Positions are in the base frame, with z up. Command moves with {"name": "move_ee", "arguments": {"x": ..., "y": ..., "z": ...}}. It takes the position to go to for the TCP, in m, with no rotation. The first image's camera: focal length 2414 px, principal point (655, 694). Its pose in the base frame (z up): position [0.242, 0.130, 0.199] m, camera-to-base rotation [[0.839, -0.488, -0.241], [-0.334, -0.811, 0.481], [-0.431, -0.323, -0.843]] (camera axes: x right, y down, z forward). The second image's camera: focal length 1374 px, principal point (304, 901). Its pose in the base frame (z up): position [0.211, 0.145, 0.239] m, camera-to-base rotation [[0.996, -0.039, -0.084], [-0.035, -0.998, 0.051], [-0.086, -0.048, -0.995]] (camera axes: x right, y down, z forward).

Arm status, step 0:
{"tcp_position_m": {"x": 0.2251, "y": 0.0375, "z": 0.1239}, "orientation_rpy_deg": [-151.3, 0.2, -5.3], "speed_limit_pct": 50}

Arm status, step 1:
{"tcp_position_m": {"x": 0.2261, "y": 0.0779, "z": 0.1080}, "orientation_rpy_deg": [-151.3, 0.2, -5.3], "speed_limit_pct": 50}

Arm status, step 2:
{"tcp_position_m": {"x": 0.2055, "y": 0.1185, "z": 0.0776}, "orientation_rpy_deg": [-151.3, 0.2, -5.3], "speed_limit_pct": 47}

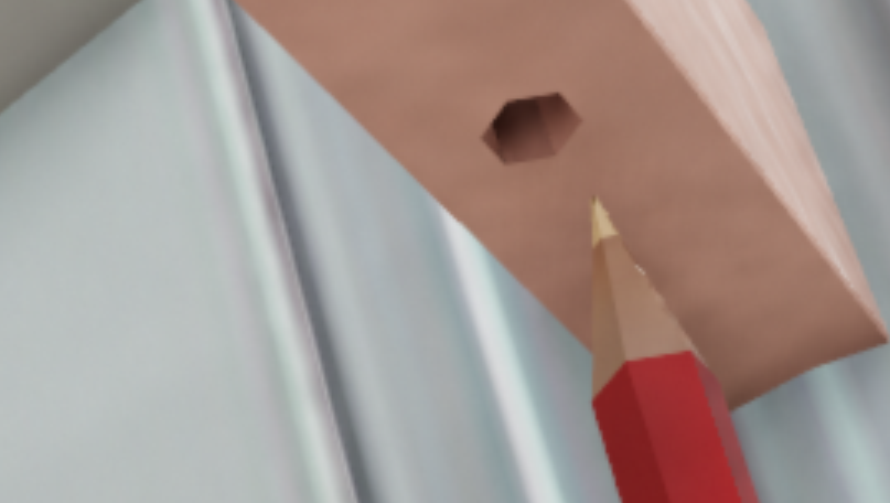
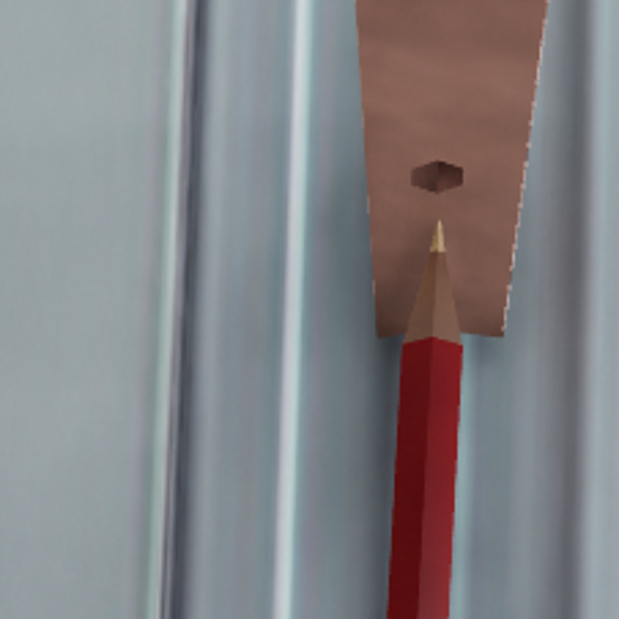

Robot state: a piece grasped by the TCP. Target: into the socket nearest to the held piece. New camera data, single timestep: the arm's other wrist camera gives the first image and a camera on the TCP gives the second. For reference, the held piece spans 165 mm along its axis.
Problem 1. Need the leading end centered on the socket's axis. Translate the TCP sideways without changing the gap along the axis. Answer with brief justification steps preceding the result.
Now at {"x": 0.2055, "y": 0.1185, "z": 0.0776}
Move by {"x": -0.0003, "y": 0.0000, "z": 0.0074}
x: 0.2055 - 0.0003 = 0.2052
y: 0.1185 + 0.0000 = 0.1185
z: 0.0776 + 0.0074 = 0.0850
Answer: {"name": "move_ee", "arguments": {"x": 0.2052, "y": 0.1185, "z": 0.0850}}
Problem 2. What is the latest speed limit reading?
47%
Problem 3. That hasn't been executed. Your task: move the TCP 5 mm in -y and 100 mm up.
{"name": "move_ee", "arguments": {"x": 0.2055, "y": 0.1135, "z": 0.1776}}
